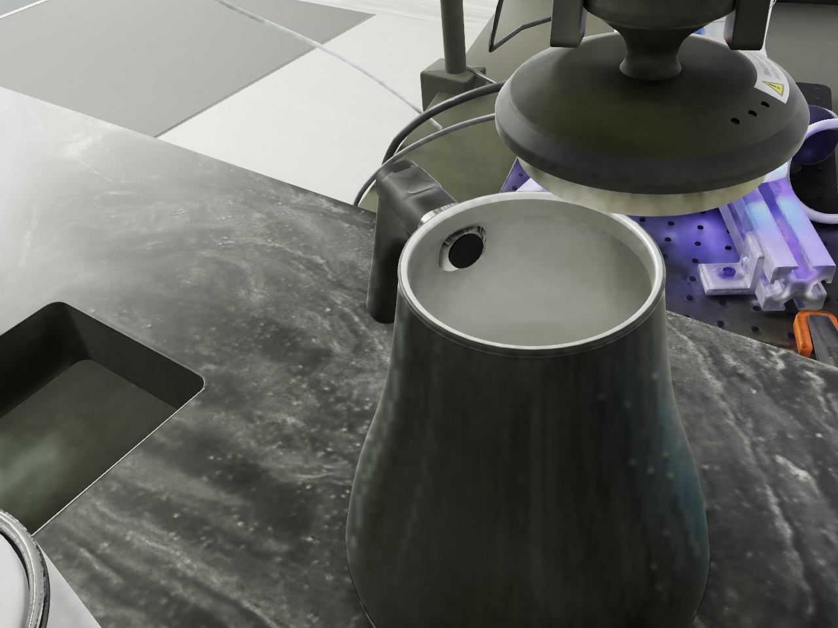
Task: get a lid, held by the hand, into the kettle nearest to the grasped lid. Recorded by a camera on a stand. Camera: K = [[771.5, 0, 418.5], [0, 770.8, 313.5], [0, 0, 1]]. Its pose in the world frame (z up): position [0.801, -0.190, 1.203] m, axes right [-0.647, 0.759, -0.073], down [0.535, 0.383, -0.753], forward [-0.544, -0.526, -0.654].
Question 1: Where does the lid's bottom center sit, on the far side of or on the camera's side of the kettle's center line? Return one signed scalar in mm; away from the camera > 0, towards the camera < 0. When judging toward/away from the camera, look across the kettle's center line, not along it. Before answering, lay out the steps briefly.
Bottom at [640, 148], kettle at [529, 260]
Gap along the axis ≈ 34.0 mm
Pushed straight in, it lands at [627, 246]
Its miss has a component of 20.0 px away from the camera
Scale that way ≈ 1.94 px/mm
Offset = 20.0 / 1.94 = 10.3 mm
Final answer: +10.3

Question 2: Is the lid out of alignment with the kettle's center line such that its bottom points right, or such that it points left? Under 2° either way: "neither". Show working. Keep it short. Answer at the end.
Bottom at [640, 148]
30 mm back along its center line: [653, 43]
If it were straight, that would be at [653, 43]
The difference has a component of 0.6 px left
At about 4.06 px/mm, that's 0.6 / 4.06 = 0.1 mm
Its top leans asin(0.1 / 30) = 0° that way
Final answer: neither

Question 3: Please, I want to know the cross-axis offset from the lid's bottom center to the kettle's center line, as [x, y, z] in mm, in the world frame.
[23.3, -20.7, 0.0]

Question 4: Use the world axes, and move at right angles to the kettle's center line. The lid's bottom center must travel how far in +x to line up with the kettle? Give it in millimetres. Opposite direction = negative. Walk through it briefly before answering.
Move right ≈ -29.4 mm, along [-0.48, 0.87, 0.00]
Move away from the camera ≈ -10.3 mm, along [-0.87, -0.48, 0.00]
x: -29.4 × -0.48 + -10.3 × -0.87 = 23.1 mm
Final answer: +23.1
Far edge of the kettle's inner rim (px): [539, 193]
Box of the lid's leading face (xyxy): [517, 93, 771, 217]
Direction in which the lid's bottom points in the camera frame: [0.08, 0.75, 0.66]
